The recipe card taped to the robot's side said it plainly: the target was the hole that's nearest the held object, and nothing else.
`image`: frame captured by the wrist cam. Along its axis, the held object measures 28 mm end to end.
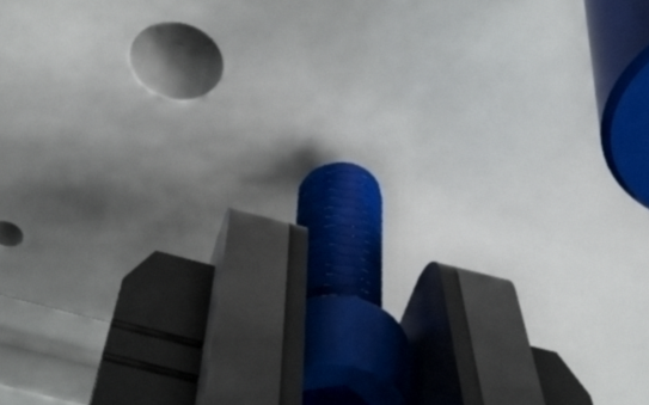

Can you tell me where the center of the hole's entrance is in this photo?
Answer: (176, 62)
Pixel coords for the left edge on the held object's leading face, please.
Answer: (298, 188)
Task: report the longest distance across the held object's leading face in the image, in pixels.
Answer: 84
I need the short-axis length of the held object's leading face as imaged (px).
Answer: 64
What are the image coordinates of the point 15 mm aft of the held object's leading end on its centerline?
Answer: (336, 303)
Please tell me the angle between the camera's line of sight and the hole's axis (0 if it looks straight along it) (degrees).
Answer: 37
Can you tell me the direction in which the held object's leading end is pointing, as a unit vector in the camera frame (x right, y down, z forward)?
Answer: [0.06, -0.68, 0.73]
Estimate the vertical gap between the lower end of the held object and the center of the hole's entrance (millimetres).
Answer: 6
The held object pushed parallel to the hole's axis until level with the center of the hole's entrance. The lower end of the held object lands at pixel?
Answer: (344, 157)
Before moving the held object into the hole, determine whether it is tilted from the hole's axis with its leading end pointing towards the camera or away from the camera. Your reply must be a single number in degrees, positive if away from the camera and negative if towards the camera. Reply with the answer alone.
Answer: 1
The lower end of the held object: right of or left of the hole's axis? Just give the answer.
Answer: right
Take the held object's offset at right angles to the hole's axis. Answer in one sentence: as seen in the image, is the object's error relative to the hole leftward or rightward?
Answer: Its error is rightward.
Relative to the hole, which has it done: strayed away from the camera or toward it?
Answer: away
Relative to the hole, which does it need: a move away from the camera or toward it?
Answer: toward
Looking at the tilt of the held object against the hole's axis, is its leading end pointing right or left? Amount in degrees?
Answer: 2 degrees left
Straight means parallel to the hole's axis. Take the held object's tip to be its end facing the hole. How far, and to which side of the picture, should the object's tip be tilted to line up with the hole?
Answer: 2° to the right
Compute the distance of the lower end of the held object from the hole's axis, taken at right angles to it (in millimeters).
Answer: 20
